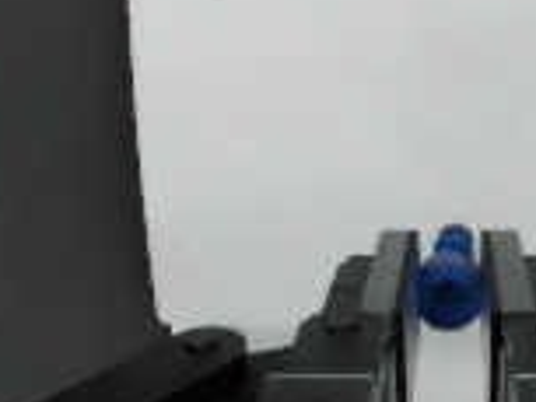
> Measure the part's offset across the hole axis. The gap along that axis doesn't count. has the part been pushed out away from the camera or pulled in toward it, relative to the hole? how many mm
pulled in toward the camera, 5.7 mm

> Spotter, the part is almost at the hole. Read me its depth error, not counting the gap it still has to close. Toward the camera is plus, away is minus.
+5.7 mm

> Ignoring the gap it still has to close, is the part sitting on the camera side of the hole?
Yes
